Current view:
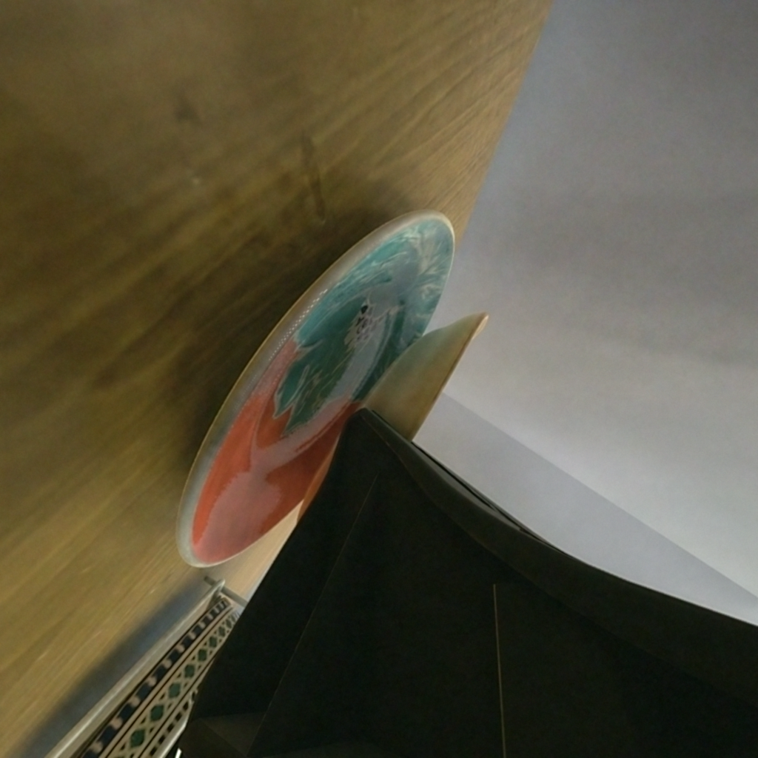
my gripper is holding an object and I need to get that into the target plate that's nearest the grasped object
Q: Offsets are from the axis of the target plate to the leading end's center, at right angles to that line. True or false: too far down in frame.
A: True
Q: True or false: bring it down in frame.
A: False
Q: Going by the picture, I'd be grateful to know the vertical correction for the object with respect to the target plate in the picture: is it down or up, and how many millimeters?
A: Up, 9.3 mm
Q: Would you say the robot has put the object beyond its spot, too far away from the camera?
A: Yes
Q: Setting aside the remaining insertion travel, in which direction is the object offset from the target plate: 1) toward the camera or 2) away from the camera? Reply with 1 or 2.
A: 2
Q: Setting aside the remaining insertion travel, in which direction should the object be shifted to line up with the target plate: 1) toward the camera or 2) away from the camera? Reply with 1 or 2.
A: 1
